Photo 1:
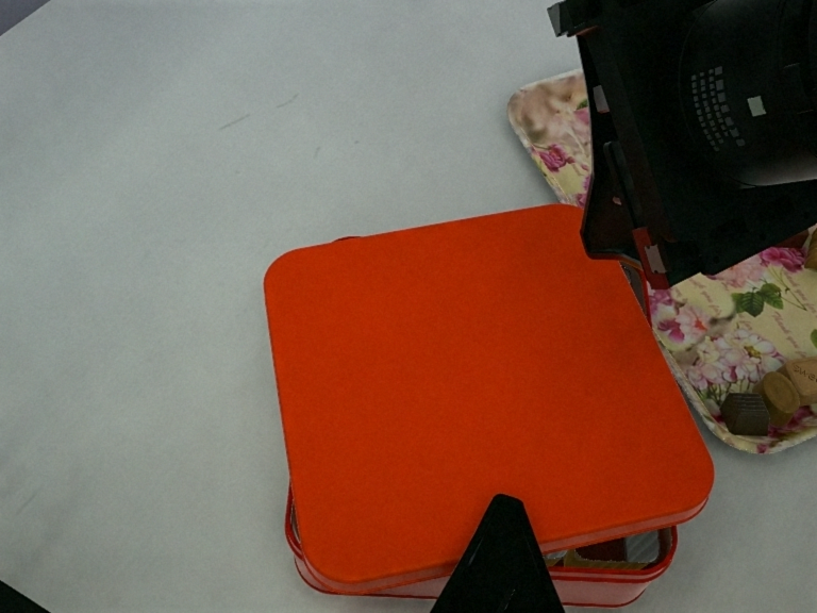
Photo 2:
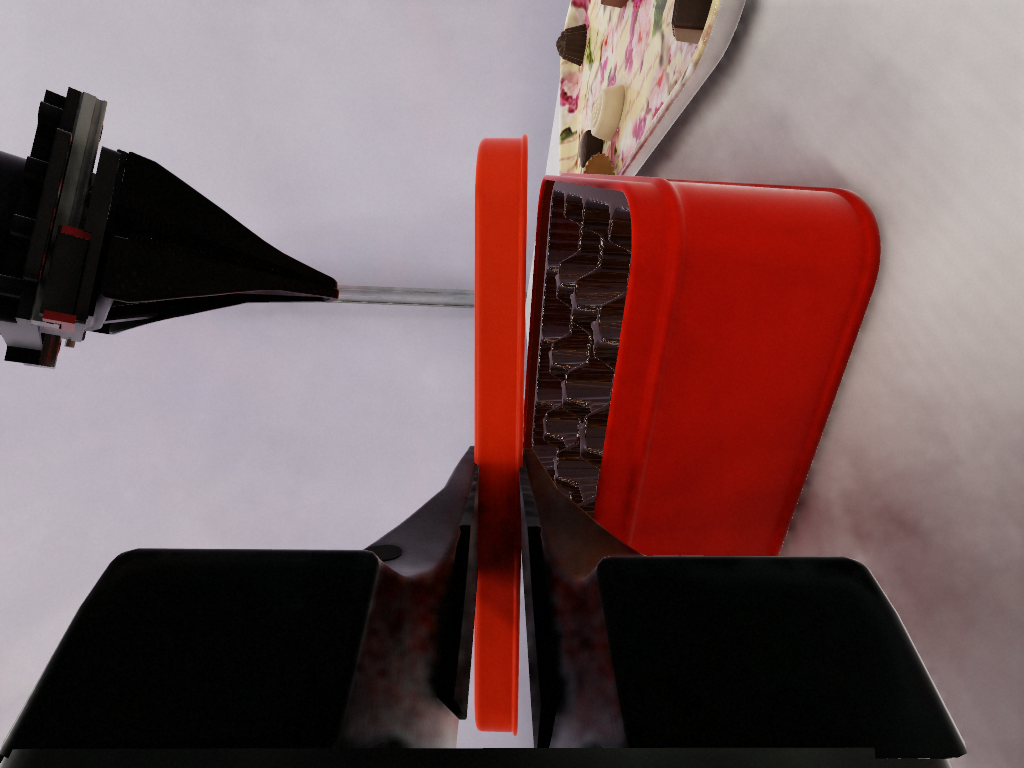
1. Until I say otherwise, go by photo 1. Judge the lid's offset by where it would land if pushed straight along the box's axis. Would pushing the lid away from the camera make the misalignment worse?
No

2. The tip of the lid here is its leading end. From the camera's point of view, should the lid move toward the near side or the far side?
Toward the far side.

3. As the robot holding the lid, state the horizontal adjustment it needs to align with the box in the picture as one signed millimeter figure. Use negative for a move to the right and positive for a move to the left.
-6.7 mm

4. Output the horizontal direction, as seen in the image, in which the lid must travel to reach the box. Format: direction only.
right

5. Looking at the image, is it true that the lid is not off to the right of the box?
Yes

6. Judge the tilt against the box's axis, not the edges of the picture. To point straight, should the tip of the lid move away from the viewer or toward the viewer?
away

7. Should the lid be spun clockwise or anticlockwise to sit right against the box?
clockwise

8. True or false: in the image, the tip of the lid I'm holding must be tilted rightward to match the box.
False

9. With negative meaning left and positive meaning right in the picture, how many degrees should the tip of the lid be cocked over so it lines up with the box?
-3.4°
